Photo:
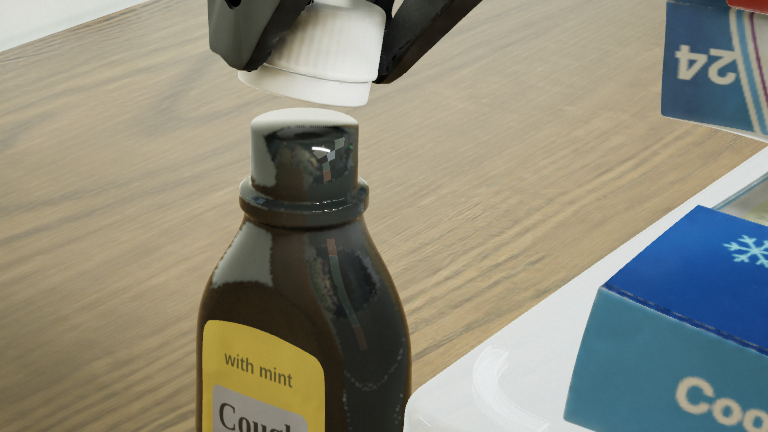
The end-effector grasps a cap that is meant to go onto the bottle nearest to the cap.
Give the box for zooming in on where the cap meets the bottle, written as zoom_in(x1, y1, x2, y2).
zoom_in(170, 0, 380, 210)
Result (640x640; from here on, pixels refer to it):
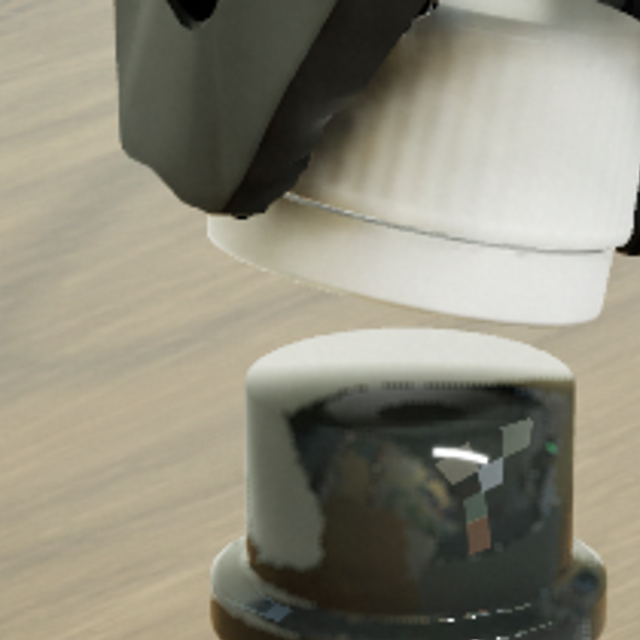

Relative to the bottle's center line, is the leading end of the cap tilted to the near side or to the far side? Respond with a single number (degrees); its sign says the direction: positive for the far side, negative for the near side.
-8.7

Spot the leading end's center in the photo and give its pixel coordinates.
(402, 276)

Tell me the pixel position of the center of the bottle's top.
(410, 381)

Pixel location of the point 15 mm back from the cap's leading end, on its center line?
(445, 73)

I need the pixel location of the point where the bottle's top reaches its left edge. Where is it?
(242, 379)

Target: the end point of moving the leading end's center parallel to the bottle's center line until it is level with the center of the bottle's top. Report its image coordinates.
(401, 384)

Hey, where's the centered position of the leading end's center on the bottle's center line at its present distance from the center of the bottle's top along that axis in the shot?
(410, 273)

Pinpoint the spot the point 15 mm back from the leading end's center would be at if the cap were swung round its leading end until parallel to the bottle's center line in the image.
(403, 76)
